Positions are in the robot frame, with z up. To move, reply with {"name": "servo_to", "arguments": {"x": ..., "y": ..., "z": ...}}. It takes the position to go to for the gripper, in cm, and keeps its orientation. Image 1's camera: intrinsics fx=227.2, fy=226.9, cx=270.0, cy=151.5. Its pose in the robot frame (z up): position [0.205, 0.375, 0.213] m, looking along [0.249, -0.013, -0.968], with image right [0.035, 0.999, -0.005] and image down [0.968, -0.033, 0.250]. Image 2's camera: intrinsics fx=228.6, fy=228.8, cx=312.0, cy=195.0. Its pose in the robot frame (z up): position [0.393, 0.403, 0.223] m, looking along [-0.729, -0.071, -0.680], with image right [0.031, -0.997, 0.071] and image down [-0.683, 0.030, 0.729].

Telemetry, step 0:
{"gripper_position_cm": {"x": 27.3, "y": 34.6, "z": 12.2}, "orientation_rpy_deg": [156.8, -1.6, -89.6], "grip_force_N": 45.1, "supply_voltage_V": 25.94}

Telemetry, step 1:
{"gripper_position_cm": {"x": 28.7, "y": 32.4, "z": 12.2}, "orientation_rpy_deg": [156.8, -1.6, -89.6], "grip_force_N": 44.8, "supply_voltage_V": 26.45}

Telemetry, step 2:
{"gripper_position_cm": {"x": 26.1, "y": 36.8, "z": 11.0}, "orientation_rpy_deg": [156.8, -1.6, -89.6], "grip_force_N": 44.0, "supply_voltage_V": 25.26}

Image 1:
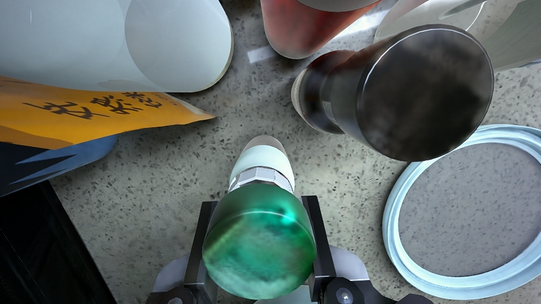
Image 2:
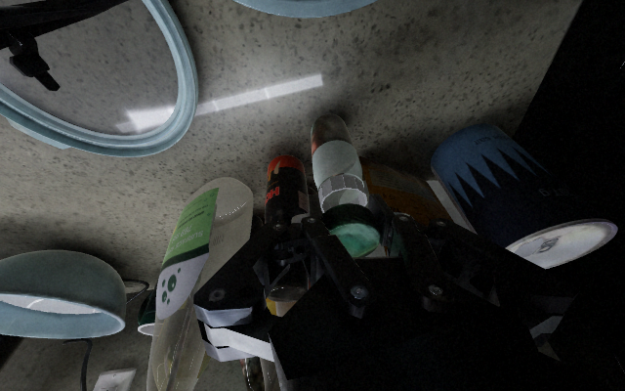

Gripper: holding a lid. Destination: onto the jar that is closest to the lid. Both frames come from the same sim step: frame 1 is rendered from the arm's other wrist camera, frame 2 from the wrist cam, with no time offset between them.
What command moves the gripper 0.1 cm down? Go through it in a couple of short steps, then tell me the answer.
Now at {"x": 26.1, "y": 36.8, "z": 11.0}
Move by {"x": 0.0, "y": 0.0, "z": -0.1}
x: 26.1 + 0.0 = 26.1
y: 36.8 + 0.0 = 36.8
z: 11.0 - 0.1 = 10.9
=> {"name": "servo_to", "arguments": {"x": 26.1, "y": 36.8, "z": 10.9}}

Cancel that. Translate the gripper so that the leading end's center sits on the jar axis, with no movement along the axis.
{"name": "servo_to", "arguments": {"x": 26.3, "y": 36.7, "z": 11.0}}
